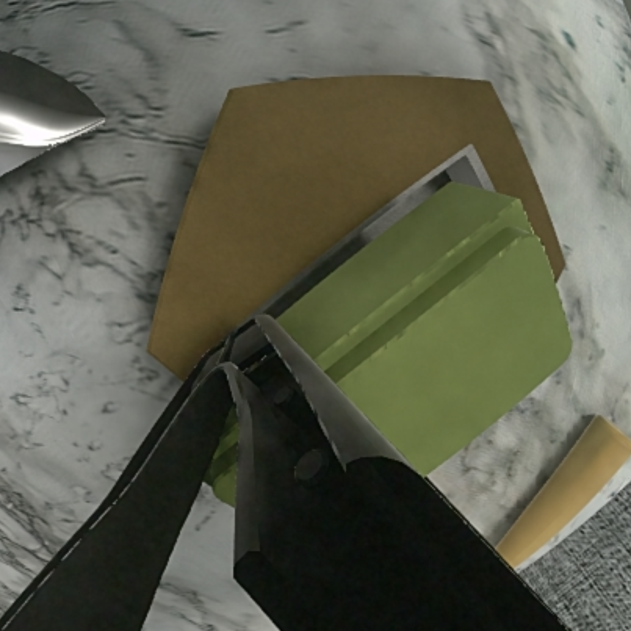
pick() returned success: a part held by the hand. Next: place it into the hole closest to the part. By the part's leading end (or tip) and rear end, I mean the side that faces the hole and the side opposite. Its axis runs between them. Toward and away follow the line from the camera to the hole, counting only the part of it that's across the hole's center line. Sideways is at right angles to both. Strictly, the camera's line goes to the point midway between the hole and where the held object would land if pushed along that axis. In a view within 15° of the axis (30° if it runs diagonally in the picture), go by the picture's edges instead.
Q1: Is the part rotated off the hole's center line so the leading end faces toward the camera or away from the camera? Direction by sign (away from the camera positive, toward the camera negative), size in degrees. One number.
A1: -1
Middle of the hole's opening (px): [392, 295]
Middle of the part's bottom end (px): [362, 346]
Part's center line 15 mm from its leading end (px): [393, 388]
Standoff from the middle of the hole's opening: 14.0 mm
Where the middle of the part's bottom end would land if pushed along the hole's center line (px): [341, 317]
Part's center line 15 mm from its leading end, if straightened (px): [393, 387]
